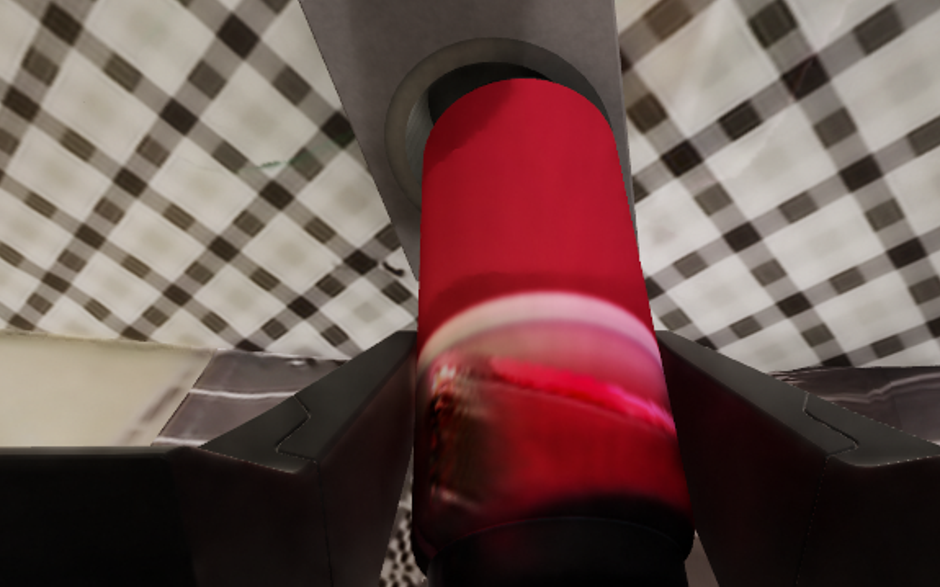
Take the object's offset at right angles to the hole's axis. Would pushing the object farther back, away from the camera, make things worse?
No

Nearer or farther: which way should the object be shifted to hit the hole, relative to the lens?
Farther

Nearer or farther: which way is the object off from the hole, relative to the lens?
Nearer

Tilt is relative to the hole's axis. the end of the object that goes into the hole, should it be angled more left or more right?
right

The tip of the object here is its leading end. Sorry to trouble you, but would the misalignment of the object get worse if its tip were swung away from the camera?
No

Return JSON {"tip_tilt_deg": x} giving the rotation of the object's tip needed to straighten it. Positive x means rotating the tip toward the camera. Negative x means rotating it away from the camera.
{"tip_tilt_deg": -2}

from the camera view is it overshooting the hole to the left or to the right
to the right
